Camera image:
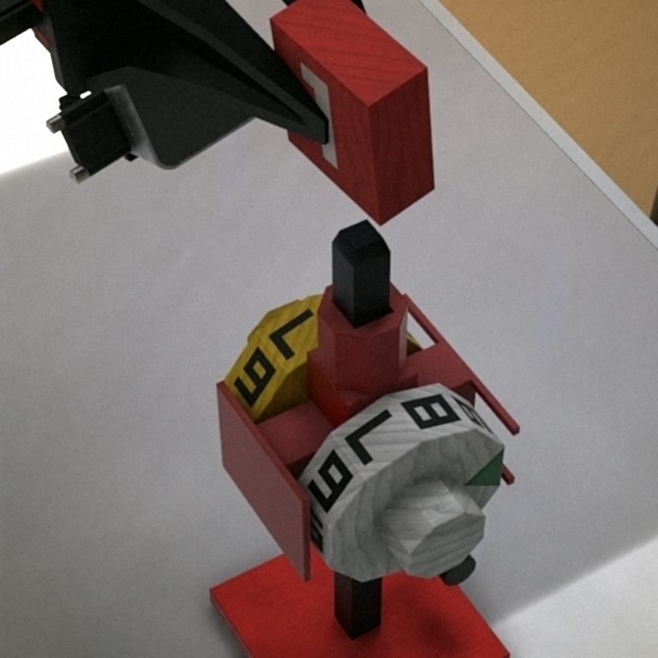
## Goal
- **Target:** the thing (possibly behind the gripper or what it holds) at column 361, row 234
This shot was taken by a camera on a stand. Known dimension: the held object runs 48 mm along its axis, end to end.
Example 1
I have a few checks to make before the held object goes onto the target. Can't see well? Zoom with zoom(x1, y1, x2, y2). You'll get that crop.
zoom(230, 60, 470, 300)
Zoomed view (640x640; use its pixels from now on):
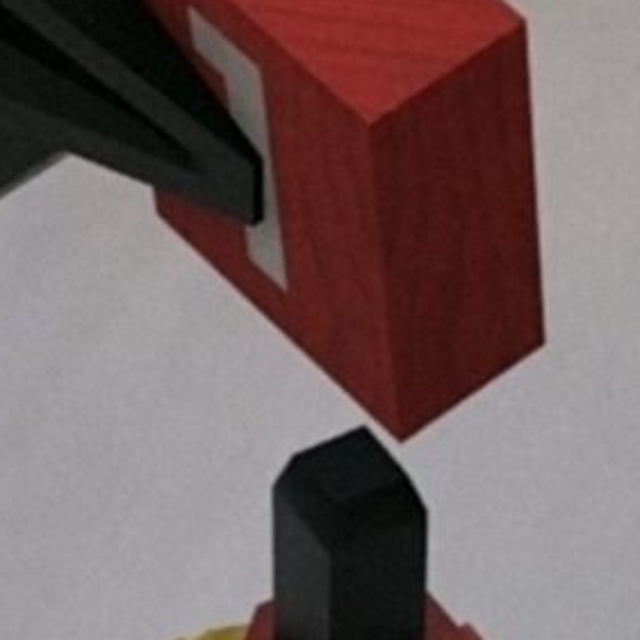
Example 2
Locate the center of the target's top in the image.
(349, 464)
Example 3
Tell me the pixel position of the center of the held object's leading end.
(348, 279)
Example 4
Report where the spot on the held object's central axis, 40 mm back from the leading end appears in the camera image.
(319, 10)
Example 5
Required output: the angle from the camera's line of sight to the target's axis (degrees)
45 degrees
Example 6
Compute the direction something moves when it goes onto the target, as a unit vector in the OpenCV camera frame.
[0.01, 0.67, 0.74]
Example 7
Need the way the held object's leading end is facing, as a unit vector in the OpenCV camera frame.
[0.08, 0.56, 0.82]
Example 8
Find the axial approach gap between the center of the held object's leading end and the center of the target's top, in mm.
15.1 mm
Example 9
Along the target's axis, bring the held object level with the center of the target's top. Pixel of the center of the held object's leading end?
(347, 386)
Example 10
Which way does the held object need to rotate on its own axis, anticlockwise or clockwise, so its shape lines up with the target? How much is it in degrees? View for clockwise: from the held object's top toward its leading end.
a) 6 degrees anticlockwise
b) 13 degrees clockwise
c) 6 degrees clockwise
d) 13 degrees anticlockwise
b
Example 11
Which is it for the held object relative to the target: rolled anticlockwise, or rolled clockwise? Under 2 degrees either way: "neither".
Anticlockwise
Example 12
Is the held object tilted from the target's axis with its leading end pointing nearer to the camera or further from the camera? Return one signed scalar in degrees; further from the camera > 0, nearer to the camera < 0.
+8
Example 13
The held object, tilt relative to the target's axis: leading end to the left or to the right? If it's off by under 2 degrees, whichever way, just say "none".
Right
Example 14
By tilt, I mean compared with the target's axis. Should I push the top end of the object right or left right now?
Right
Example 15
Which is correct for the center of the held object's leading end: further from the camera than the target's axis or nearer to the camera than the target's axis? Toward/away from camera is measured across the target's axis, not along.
Further
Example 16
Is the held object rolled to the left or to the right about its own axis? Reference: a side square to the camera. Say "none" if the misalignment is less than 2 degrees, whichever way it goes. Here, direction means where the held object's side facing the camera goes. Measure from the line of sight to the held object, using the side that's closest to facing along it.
Right
